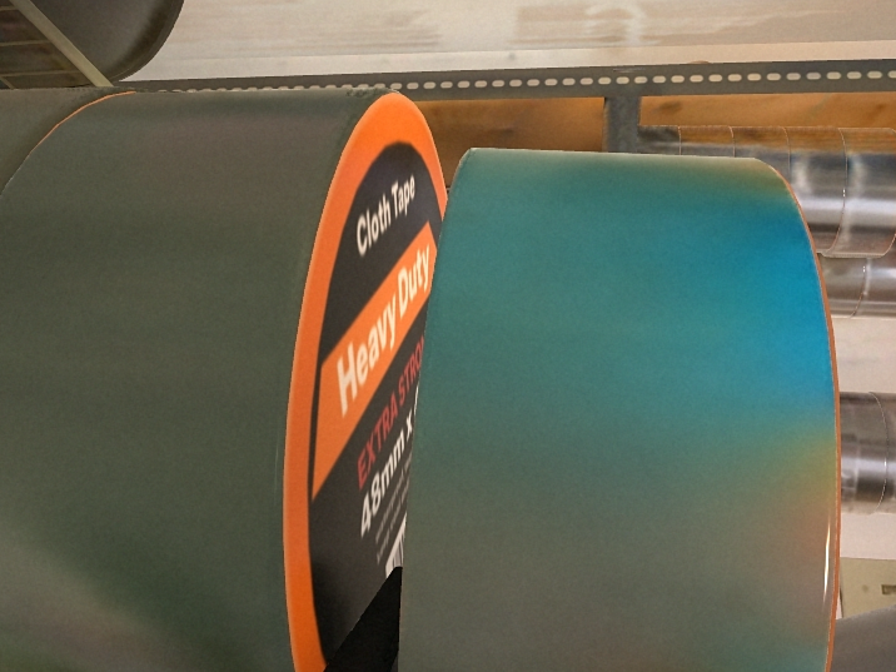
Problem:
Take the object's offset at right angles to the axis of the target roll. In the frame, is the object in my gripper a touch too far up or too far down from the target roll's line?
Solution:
down
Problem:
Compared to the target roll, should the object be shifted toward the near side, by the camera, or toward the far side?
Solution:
Toward the near side, 6.3 mm.
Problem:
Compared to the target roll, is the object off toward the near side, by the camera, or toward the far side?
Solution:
Toward the far side, 6.3 mm.
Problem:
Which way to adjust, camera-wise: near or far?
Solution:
Near.
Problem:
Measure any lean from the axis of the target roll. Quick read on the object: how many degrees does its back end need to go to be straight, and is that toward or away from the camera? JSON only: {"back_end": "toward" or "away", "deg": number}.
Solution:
{"back_end": "toward", "deg": 5}
